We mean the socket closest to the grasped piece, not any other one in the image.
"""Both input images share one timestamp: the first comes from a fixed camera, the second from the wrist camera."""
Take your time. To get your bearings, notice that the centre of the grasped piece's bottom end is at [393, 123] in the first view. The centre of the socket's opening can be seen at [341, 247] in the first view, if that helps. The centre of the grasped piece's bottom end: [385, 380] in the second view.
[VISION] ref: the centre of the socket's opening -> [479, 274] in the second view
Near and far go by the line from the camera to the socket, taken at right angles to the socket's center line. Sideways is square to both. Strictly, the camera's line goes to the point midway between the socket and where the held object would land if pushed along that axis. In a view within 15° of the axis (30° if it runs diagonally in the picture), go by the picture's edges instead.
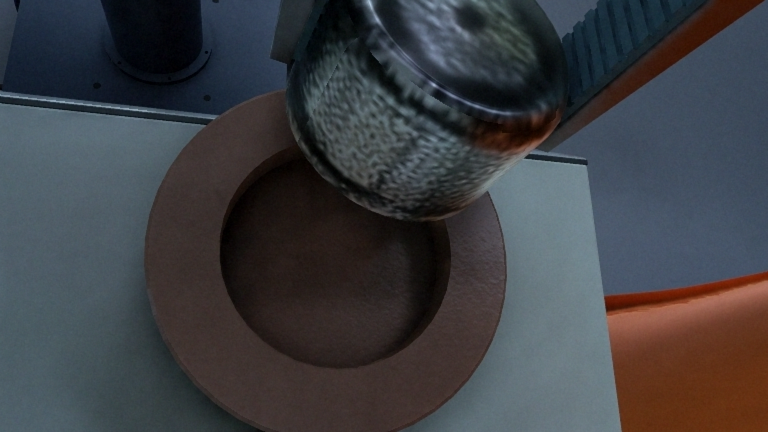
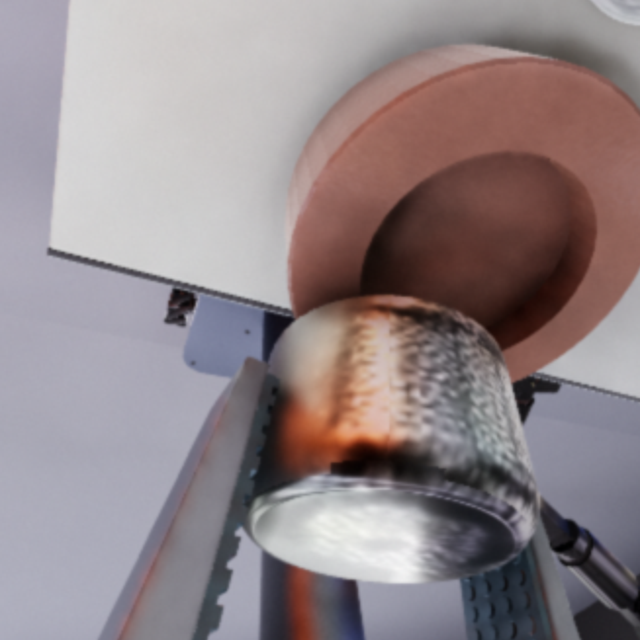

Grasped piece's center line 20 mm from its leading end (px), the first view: [427, 77]
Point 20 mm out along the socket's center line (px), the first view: [357, 226]
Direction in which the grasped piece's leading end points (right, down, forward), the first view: [-0.41, 0.46, 0.79]
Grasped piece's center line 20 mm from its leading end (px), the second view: [384, 448]
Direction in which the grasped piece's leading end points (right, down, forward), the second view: [0.06, -0.66, 0.75]
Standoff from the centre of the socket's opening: 9.0 mm
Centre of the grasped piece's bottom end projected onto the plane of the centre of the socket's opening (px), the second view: [379, 357]
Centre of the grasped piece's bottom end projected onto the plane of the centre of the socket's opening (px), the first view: [385, 136]

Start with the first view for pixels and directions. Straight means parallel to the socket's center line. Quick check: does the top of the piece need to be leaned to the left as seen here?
Yes.

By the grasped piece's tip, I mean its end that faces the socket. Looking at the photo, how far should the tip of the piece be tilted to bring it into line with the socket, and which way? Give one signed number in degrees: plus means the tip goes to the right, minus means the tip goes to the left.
9°

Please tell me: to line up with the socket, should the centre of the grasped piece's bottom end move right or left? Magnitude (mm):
12.6 mm left

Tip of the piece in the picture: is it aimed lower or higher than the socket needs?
lower

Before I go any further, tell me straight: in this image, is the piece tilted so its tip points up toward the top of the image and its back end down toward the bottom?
No

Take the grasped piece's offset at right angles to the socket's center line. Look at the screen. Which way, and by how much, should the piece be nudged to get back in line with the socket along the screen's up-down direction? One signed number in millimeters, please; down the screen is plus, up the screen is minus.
+35.2 mm

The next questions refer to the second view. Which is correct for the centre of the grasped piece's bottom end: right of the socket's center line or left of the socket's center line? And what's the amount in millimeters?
35.2 mm left

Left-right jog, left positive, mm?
-35.2 mm
